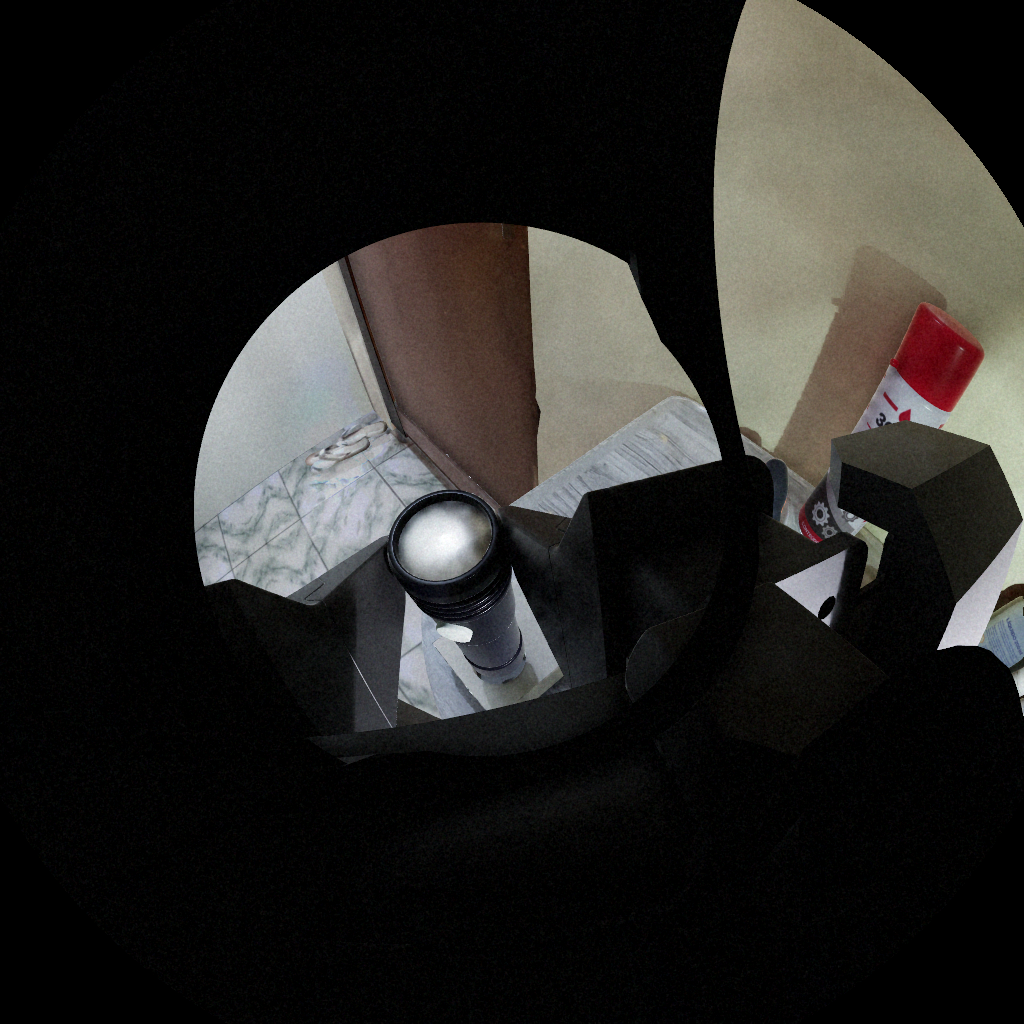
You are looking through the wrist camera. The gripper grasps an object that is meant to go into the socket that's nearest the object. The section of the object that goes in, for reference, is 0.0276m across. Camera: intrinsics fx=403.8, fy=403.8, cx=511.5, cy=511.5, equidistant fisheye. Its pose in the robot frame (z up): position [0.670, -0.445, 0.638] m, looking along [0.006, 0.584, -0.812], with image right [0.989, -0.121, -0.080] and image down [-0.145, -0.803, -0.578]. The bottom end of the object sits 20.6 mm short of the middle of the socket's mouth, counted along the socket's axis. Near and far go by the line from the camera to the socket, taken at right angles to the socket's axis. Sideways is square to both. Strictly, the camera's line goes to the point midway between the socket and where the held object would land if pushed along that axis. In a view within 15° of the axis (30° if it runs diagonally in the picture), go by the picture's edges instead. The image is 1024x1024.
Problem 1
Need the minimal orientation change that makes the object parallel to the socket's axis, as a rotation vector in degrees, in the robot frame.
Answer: [0, 1, 0]
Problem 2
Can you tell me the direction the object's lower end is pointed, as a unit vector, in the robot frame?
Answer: [0.01, 0.00, -1.00]
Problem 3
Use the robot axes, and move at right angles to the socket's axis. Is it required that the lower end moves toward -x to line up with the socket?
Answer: Yes
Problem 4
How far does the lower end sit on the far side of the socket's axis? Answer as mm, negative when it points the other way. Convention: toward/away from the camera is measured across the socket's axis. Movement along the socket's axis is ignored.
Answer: -2
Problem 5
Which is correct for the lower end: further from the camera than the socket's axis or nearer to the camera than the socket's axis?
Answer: Nearer
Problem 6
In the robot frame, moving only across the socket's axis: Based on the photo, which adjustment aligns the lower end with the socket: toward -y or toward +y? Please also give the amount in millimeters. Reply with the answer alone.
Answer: +y, 2 mm
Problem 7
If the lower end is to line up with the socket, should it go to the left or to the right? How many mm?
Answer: Left, 1 mm
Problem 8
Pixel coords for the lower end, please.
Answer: (495, 650)
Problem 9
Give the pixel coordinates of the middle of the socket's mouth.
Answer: (497, 657)
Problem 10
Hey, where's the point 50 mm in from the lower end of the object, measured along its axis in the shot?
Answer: (477, 613)
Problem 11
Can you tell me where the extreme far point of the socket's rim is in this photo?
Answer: (487, 633)
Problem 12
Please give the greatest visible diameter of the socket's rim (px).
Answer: 56 px
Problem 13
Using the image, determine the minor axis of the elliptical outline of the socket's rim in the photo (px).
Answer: 53 px
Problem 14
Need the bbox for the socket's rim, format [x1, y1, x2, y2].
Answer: [469, 631, 525, 684]
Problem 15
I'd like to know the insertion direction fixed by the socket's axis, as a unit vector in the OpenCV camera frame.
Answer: [0.08, 0.58, 0.81]
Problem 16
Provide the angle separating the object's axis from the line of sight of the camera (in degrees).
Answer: 18°
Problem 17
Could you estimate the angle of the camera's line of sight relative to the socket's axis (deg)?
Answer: 16°
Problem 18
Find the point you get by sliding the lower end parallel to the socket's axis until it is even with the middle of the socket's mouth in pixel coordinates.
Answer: (500, 660)
